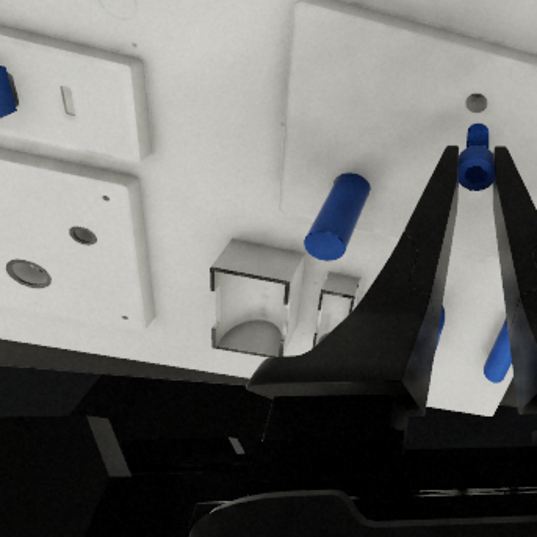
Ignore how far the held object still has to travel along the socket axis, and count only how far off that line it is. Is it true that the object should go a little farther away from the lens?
No
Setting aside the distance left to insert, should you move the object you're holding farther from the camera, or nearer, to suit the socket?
Nearer
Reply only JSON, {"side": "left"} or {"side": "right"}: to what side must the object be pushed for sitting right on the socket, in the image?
{"side": "left"}
